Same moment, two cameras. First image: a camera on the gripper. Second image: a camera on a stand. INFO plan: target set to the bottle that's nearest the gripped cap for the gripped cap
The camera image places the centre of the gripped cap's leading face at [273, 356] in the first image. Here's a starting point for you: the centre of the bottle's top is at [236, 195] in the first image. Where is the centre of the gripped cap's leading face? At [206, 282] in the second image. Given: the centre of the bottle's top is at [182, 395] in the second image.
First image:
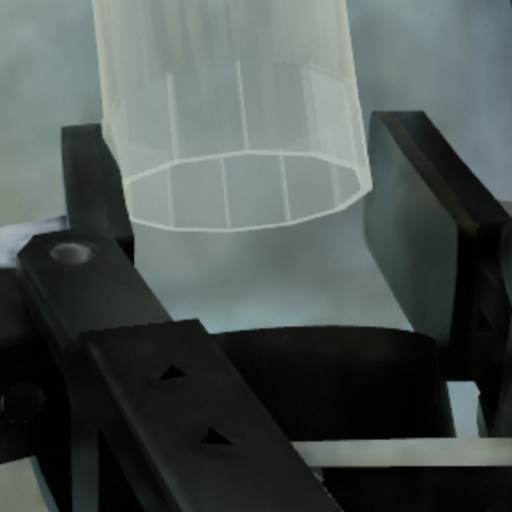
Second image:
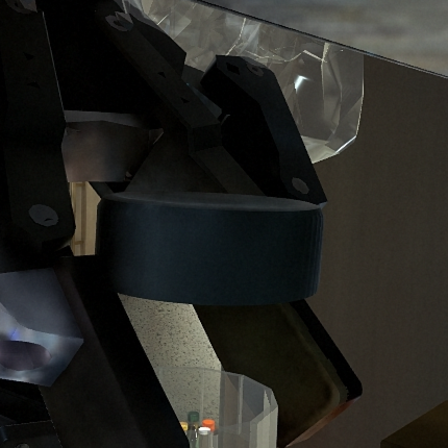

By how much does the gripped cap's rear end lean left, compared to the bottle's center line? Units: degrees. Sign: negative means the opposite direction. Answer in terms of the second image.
-0.6

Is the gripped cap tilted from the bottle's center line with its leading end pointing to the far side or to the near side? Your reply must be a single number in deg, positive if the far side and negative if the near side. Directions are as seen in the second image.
-0.2

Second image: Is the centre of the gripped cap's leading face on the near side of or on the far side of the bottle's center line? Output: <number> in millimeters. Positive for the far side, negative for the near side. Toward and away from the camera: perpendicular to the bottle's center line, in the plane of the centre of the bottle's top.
0.4
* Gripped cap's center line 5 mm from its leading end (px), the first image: [277, 396]
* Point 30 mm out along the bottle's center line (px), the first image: [259, 423]
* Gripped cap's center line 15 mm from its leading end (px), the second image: [210, 200]
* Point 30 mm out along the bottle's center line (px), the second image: [188, 234]
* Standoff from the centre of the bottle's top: 21.4 mm
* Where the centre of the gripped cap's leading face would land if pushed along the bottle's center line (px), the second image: [201, 395]
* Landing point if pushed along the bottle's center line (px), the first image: [256, 200]

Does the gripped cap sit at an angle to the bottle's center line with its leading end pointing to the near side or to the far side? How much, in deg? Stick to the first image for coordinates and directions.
Near side, 0.3 degrees

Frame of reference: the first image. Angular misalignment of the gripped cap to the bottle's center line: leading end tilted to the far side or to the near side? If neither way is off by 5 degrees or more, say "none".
none

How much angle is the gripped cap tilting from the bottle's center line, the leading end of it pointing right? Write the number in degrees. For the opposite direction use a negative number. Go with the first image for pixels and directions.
-0.5
